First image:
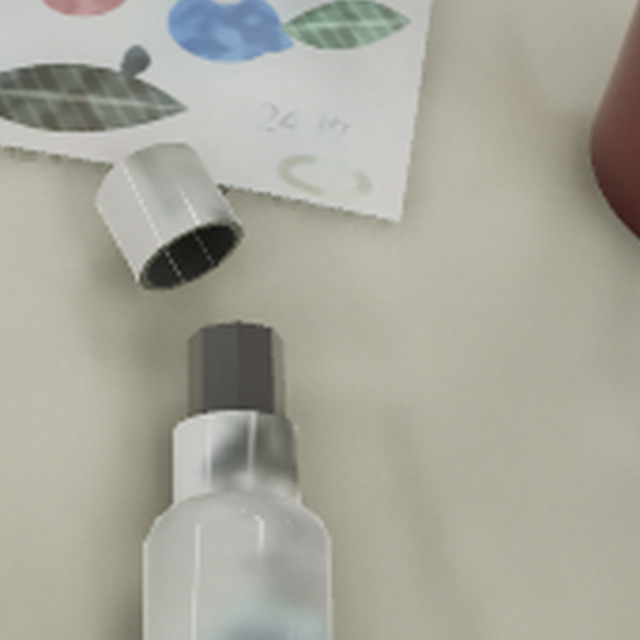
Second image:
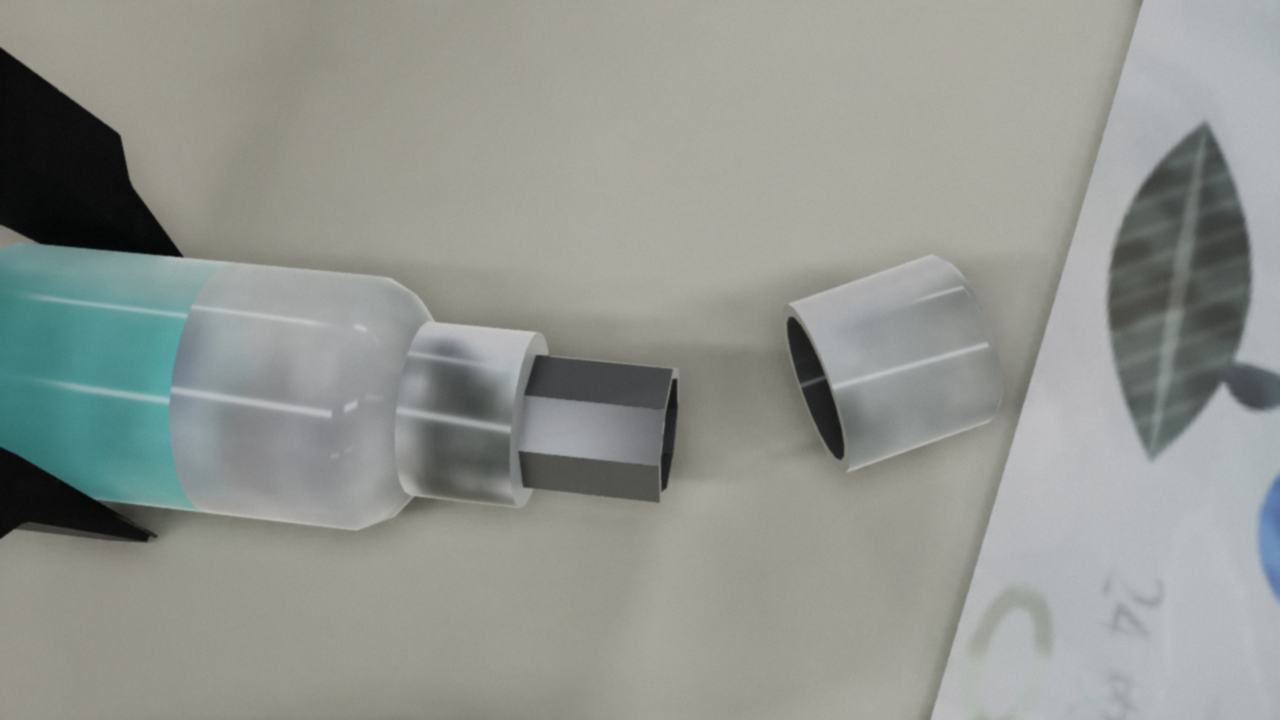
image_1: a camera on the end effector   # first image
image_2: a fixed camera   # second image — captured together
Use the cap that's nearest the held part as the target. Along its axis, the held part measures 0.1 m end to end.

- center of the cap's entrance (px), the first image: (191, 256)
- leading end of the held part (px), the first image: (235, 340)
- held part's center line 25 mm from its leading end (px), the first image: (236, 456)
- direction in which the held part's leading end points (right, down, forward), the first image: [0.00, -0.97, 0.26]
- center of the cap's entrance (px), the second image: (814, 388)
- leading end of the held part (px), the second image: (669, 434)
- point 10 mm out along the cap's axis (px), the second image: (747, 411)
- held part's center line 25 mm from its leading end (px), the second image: (495, 415)
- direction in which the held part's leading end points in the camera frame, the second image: [0.99, 0.10, -0.13]
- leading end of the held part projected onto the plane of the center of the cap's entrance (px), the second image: (812, 384)
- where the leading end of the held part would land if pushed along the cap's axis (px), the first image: (188, 258)

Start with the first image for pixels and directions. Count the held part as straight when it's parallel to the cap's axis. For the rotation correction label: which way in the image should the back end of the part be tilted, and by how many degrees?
Right, 26.5°

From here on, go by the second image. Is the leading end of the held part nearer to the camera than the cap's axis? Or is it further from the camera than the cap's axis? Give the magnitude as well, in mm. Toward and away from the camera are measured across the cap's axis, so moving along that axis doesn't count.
0.6 mm further

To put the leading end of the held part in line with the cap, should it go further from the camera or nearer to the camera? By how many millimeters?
0.6 mm nearer

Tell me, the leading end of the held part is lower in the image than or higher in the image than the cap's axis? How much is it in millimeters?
0.6 mm higher

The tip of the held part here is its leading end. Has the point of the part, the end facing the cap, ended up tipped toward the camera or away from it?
Toward the camera

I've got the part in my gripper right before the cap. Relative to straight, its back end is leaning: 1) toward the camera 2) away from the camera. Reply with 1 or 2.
2
